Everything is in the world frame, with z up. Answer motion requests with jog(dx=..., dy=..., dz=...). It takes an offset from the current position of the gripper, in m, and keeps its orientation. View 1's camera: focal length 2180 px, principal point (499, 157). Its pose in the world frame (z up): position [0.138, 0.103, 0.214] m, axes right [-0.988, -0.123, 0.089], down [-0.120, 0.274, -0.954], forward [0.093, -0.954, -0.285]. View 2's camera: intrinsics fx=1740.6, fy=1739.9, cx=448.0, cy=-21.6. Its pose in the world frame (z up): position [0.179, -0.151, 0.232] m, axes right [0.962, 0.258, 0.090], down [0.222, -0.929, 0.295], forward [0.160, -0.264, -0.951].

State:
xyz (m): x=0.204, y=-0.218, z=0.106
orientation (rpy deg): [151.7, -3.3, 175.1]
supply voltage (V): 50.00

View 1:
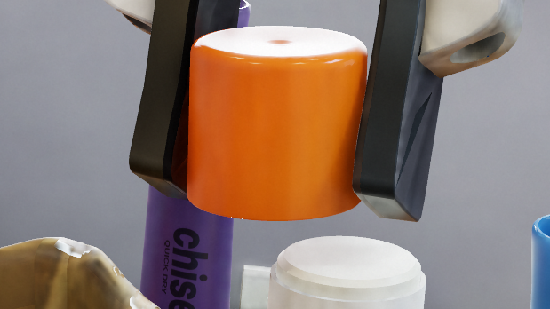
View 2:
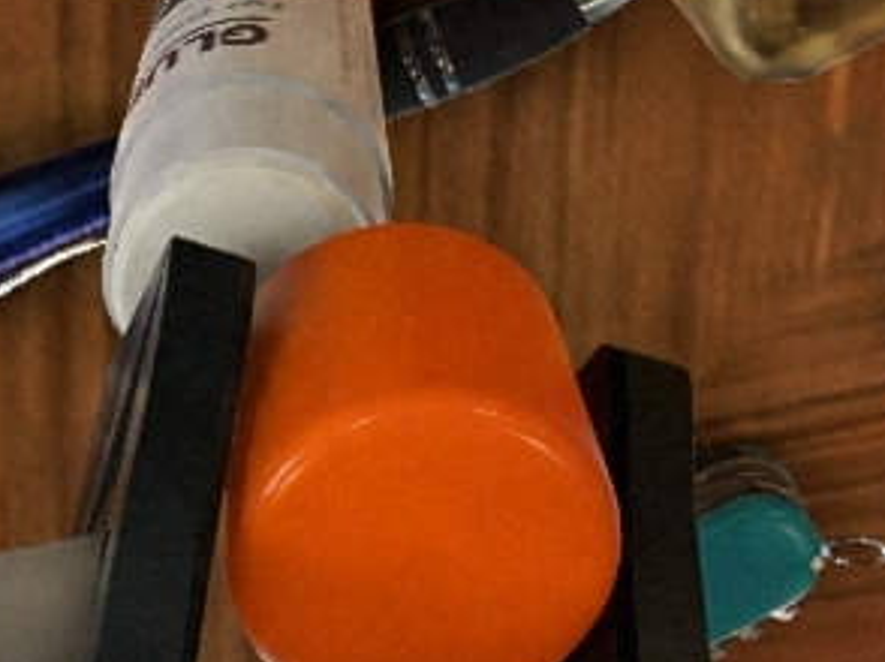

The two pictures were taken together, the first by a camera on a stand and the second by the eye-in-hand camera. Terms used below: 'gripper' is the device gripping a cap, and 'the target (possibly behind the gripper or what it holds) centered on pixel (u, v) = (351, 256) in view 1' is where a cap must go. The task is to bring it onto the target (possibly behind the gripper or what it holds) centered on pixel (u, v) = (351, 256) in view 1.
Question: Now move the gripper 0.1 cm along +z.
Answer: jog(dx=0.000, dy=0.000, dz=0.001)
